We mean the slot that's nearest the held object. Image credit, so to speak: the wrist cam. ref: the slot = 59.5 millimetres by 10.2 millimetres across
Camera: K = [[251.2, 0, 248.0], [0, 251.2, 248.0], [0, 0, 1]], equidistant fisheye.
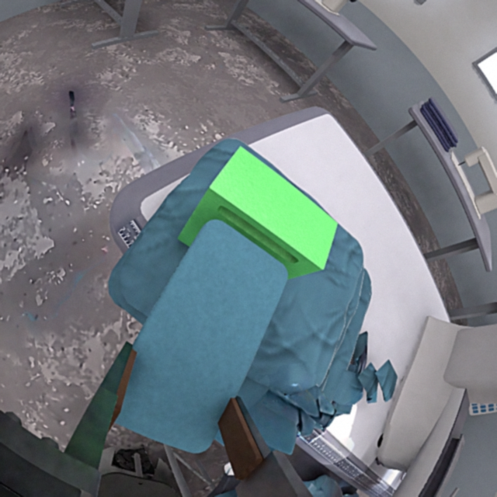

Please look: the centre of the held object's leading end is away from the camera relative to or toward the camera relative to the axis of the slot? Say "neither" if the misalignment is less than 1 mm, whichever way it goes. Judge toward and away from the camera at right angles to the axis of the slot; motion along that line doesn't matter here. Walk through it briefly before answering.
Leading end at (251, 245), slot at (259, 236)
Gap along the axis ≈ 8.9 mm
Pushed straight in, it lands at (257, 233)
Its miss has a component of 1.8 px toward the camera
Scale that way ≈ 0.84 px/mm
Offset = 1.8 / 0.84 = 2.1 mm
So: toward
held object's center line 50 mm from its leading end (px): (211, 323)
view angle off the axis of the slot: 60°
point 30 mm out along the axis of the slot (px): (238, 278)
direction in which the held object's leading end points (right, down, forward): [0.41, -0.80, 0.45]
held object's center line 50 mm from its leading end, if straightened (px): (211, 323)
